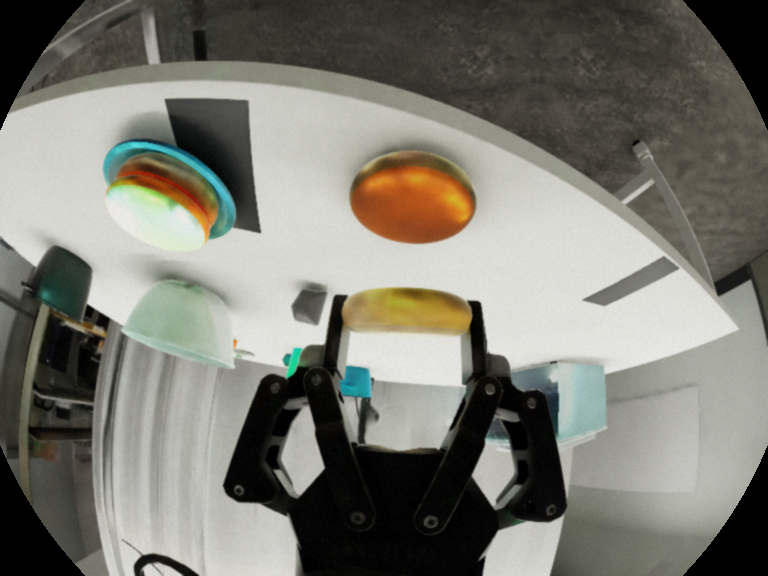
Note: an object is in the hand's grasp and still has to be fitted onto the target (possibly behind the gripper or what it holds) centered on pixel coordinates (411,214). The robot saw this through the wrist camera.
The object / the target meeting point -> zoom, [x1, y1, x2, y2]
[220, 90, 510, 380]
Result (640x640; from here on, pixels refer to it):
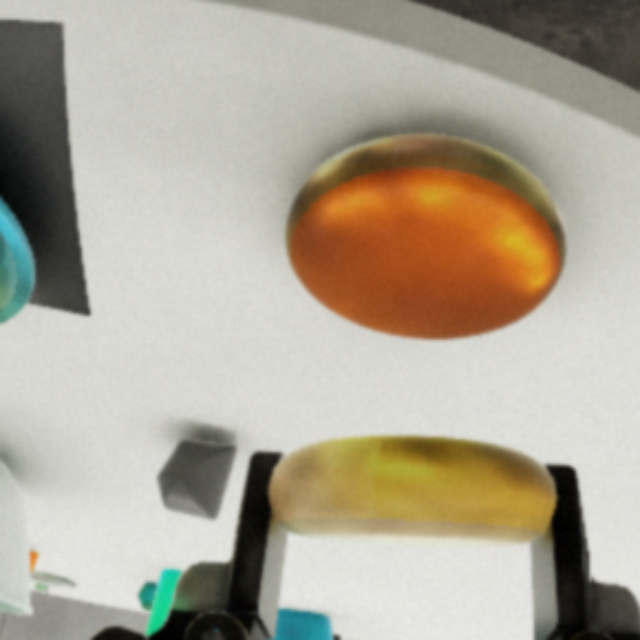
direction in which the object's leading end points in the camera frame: [0.06, -0.98, 0.21]
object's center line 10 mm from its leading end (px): (415, 501)

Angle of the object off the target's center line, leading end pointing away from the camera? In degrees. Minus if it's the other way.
-12

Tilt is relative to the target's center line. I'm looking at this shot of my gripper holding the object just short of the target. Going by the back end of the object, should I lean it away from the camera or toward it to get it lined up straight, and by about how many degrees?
Toward the camera, 12°

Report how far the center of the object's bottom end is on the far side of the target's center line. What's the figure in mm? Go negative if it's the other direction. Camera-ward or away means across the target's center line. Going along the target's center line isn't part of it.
17
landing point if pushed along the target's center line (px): (422, 317)
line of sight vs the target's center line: 51°
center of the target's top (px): (422, 274)
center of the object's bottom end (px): (417, 456)
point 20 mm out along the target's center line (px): (420, 347)
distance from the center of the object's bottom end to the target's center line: 17 mm
